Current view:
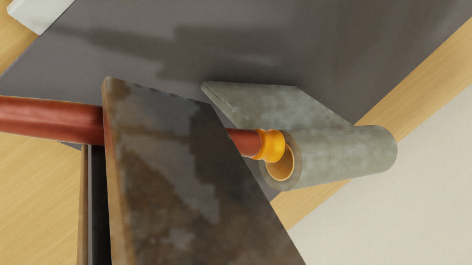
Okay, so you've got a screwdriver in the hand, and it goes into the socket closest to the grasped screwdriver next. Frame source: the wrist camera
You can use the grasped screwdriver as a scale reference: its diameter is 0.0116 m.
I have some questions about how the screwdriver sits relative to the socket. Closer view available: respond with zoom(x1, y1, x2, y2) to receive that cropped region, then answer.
zoom(210, 100, 330, 220)
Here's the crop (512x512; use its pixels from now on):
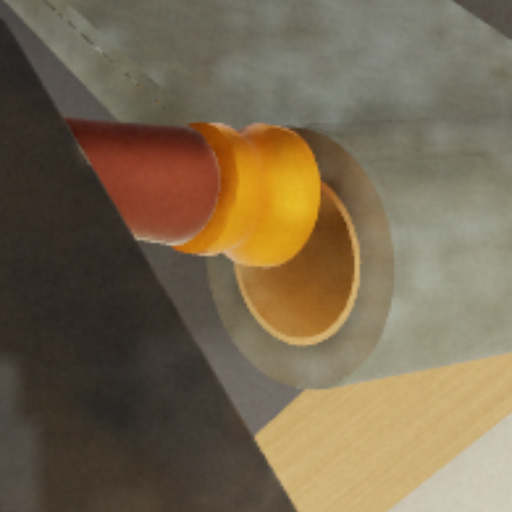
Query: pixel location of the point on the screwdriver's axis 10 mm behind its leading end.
(181, 186)
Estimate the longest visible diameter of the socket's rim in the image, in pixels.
161
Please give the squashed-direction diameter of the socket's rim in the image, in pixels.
115
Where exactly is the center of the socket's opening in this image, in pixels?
(294, 257)
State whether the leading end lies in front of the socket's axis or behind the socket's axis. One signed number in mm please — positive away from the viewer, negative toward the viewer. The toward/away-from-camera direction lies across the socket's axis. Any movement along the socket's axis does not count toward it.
-1
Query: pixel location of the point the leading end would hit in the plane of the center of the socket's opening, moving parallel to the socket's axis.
(294, 195)
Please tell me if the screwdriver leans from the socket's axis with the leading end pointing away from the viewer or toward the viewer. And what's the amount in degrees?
0.4° toward
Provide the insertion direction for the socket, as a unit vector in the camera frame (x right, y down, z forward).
[0.78, -0.04, 0.63]
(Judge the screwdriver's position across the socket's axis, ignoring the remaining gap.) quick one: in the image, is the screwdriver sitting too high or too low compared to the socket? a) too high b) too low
a
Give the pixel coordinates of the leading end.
(274, 196)
